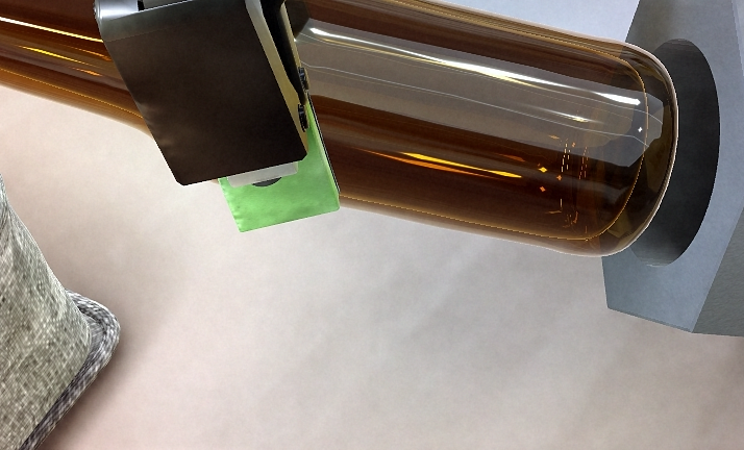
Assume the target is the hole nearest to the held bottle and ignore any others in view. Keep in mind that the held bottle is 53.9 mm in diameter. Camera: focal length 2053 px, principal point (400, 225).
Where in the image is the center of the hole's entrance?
(665, 152)

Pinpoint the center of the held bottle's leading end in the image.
(633, 156)

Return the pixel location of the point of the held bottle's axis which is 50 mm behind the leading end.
(448, 116)

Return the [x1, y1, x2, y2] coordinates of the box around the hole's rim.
[615, 38, 720, 266]

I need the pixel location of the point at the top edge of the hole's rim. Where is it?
(678, 38)

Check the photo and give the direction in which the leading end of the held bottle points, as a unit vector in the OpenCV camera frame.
[0.92, 0.18, 0.35]

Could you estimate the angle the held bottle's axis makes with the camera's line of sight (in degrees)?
64 deg

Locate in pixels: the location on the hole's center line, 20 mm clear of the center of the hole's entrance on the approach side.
(590, 144)

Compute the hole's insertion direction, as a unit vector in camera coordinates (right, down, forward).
[0.94, 0.09, 0.32]

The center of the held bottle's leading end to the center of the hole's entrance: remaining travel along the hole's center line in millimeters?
5 mm

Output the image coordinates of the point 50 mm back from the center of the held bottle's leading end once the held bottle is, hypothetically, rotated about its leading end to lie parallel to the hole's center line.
(444, 136)

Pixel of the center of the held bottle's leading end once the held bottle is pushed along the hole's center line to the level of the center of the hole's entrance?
(651, 158)

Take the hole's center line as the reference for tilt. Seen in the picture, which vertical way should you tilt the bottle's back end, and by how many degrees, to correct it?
Down, 6°

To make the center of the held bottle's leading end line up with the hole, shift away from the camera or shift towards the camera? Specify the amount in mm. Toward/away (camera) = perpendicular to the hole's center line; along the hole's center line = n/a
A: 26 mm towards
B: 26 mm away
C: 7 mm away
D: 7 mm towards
D

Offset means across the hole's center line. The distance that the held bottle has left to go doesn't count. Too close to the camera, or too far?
Too far.

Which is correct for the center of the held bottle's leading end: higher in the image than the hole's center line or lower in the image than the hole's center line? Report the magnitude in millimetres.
lower, 2 mm

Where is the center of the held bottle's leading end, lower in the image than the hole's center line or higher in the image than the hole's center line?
lower

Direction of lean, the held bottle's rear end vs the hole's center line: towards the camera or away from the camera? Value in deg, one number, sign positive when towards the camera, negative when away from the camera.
+1

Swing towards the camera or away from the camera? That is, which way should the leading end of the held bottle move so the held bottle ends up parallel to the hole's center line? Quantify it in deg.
towards, 1 deg
